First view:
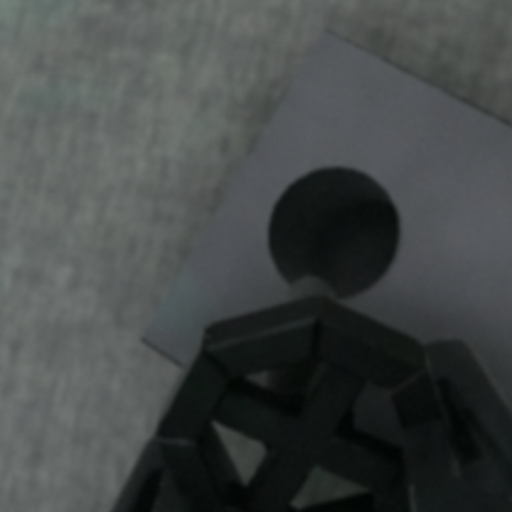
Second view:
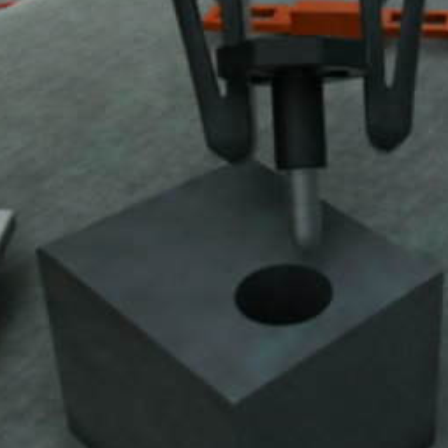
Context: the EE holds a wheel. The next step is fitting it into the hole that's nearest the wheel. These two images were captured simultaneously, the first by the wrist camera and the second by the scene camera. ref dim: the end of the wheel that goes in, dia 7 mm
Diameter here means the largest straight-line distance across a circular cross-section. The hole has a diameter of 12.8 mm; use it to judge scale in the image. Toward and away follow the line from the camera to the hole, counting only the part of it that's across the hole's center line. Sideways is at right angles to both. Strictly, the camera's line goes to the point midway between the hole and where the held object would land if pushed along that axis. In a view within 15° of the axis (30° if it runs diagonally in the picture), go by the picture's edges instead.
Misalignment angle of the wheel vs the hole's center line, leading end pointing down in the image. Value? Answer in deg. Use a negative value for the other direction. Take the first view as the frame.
-21
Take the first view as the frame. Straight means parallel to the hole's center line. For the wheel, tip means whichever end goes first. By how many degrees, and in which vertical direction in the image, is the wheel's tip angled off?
21° up
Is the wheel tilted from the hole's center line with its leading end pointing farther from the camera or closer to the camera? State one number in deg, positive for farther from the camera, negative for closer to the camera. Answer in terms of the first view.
29
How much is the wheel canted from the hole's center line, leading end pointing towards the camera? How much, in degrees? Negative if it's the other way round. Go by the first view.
-29
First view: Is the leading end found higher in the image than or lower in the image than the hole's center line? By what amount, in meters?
0.0055 m lower
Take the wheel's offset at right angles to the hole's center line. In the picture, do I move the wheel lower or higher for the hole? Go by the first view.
Move it higher in the picture.
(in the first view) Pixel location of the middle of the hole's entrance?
(332, 232)
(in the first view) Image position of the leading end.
(310, 288)
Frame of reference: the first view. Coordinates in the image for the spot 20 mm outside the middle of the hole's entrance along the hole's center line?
(271, 190)
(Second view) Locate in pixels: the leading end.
(305, 250)
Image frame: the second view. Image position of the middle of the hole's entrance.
(284, 293)
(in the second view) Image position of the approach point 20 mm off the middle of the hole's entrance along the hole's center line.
(279, 166)
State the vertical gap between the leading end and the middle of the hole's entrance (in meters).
0.0033
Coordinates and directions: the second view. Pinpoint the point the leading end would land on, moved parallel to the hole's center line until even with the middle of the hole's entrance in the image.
(306, 269)
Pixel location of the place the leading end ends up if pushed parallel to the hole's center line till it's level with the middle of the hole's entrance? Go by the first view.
(320, 292)
